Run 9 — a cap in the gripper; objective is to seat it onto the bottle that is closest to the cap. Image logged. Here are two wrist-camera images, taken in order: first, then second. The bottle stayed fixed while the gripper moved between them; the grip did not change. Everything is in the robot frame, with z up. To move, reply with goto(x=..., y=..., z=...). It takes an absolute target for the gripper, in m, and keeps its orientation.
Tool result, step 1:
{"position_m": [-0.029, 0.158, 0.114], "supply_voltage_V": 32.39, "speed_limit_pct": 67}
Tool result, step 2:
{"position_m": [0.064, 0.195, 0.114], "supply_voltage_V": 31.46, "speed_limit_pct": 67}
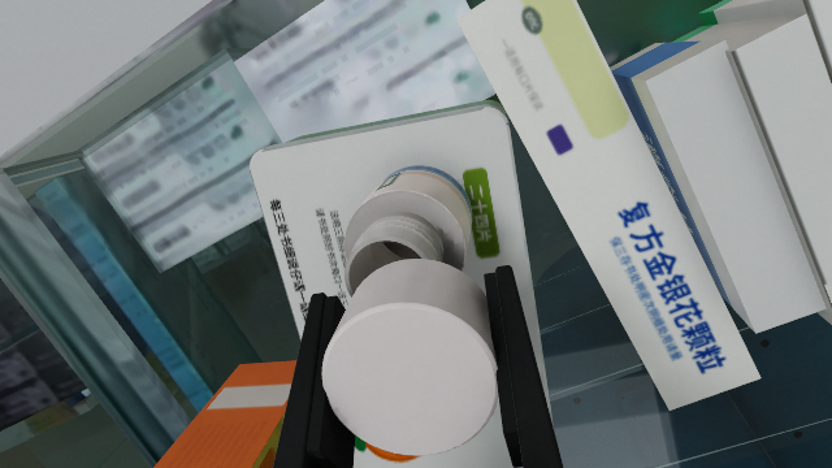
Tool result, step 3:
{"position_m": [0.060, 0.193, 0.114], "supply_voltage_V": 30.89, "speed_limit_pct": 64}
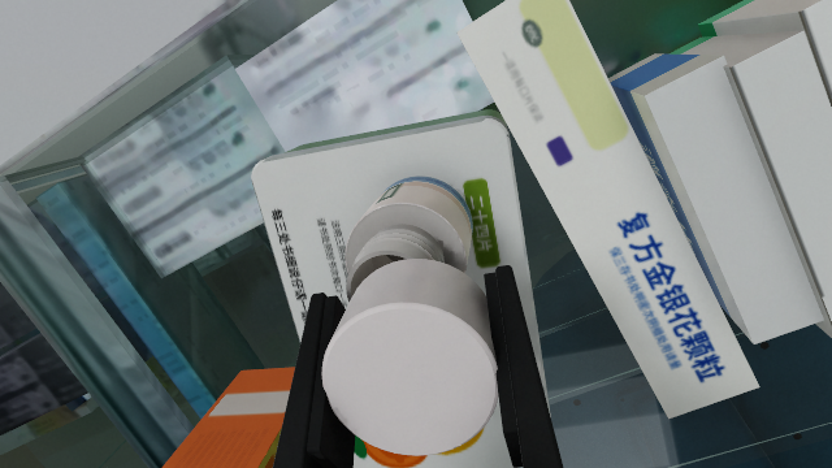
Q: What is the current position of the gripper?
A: [0.060, 0.193, 0.114]
